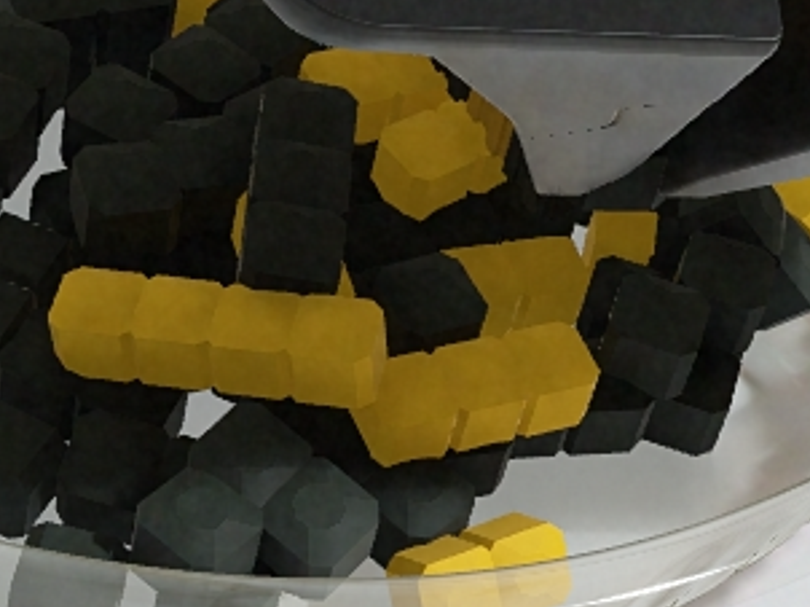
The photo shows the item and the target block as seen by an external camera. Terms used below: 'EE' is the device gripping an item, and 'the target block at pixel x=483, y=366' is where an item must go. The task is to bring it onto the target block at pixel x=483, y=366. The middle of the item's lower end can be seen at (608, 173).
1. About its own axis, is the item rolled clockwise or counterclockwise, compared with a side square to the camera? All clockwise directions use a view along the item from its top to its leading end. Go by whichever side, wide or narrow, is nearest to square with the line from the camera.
Counterclockwise
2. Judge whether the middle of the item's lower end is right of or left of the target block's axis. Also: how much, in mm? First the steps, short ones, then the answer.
Leading end at (608, 173), target block at (483, 366)
Gap along the axis ≈ 22.1 mm
Pushed straight on, it lands at (551, 346)
Its miss has a component of 58.1 px right
Scale that way ≈ 11.41 px/mm
Offset = 58.1 / 11.41 = 5.1 mm
=> 5.1 mm right
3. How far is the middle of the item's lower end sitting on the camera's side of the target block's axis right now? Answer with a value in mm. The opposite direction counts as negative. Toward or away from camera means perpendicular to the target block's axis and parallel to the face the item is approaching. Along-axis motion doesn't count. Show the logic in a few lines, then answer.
Leading end at (608, 173), target block at (483, 366)
Gap along the axis ≈ 22.1 mm
Pushed straight on, it lands at (551, 346)
Its miss has a component of 39.5 px away from the camera
Scale that way ≈ 8.44 px/mm
Offset = 39.5 / 8.44 = 4.7 mm
=> -4.7
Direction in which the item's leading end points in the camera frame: [-0.21, 0.60, 0.77]
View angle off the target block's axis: 42°
